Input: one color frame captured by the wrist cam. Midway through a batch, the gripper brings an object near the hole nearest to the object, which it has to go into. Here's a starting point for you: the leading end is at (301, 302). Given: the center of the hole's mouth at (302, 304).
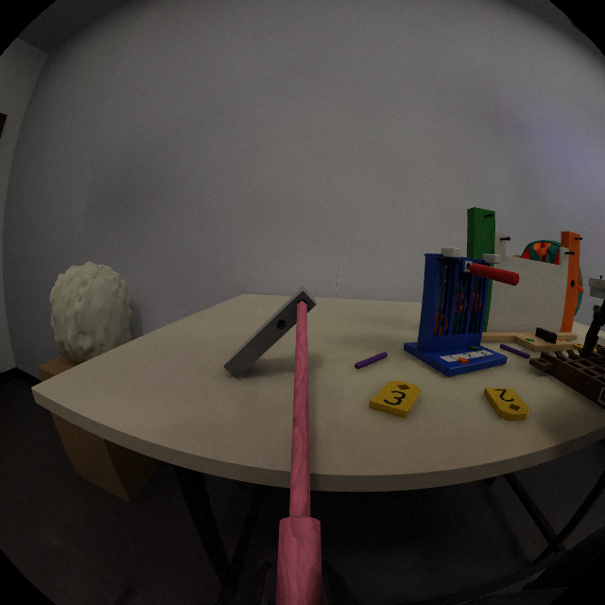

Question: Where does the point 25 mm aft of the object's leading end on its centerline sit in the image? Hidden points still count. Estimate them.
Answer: (301, 316)
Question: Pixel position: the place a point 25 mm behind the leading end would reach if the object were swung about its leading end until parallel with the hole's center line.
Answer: (301, 307)
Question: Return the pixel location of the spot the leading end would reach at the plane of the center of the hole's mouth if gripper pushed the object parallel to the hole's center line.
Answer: (301, 302)
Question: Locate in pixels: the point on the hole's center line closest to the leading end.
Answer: (302, 304)
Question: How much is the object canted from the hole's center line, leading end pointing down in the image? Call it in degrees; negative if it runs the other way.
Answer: -20
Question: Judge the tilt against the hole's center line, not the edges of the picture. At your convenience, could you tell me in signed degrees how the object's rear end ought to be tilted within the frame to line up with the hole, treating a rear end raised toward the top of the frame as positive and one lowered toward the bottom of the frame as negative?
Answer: +20°
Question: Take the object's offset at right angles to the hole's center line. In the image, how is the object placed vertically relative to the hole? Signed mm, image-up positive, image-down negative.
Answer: +2.2 mm
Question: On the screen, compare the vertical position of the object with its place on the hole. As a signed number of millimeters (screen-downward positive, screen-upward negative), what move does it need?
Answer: +2.2 mm
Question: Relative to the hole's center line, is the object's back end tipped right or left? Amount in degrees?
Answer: 0°
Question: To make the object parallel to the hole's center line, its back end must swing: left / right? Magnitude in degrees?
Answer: 0°
